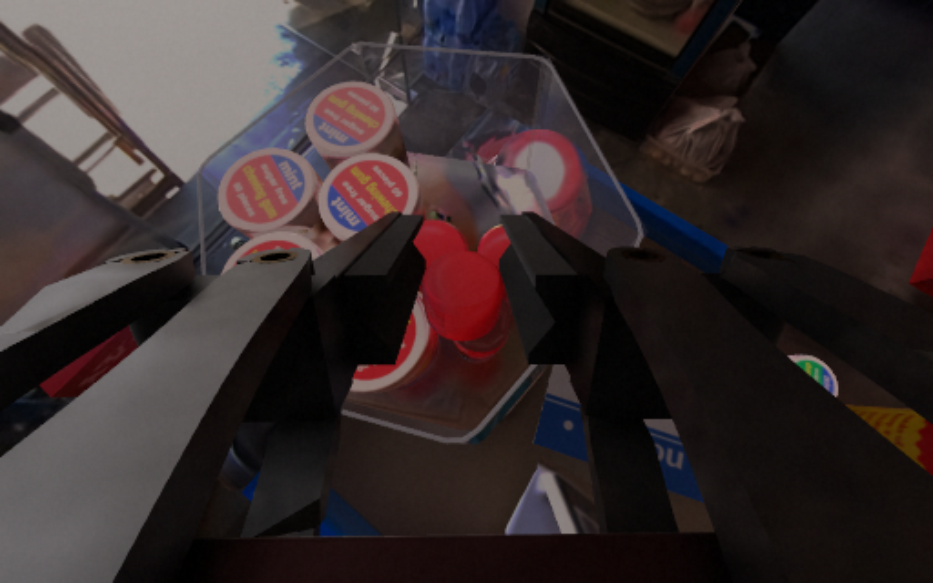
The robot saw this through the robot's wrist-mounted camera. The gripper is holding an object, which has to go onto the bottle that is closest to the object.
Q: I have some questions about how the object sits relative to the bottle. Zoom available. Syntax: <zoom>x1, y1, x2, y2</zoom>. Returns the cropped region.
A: <zoom>360, 240, 550, 430</zoom>
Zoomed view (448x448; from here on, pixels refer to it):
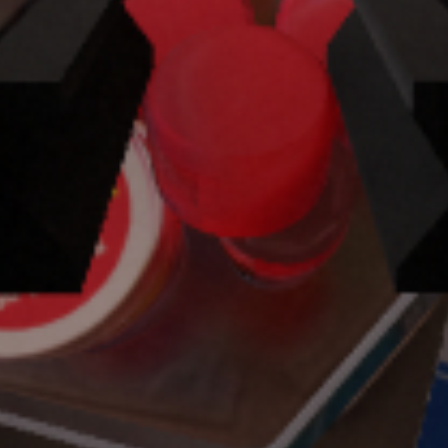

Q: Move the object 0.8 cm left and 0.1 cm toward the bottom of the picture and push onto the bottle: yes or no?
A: No. That move goes the wrong way. Swing the object's back end 22 degrees toward the bottom of the picture, pivoting on its lower end. Shift the object 0.8 cm right and 0.1 cm toward the bottom of the picture. Then slide it straight on.

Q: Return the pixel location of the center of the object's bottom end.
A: (240, 161)

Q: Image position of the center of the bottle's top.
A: (286, 177)

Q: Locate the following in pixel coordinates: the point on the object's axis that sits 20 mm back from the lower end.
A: (240, 82)

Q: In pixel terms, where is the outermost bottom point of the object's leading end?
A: (240, 239)

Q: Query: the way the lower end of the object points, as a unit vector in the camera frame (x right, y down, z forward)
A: [-0.01, 0.61, 0.79]

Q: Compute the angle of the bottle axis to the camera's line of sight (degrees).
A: 11 degrees

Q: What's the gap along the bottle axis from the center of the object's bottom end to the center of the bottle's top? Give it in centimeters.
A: Unclear from nearly end-on: roughly 0.2 to 1.6 cm. A look from the side would settle it.

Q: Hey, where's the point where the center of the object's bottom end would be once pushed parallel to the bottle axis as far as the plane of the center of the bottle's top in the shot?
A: (241, 168)

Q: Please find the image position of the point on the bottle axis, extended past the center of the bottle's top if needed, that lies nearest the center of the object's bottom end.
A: (288, 170)

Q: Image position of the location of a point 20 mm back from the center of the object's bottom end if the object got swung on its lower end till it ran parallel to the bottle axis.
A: (238, 131)

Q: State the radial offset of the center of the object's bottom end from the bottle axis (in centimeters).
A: 0.8 cm
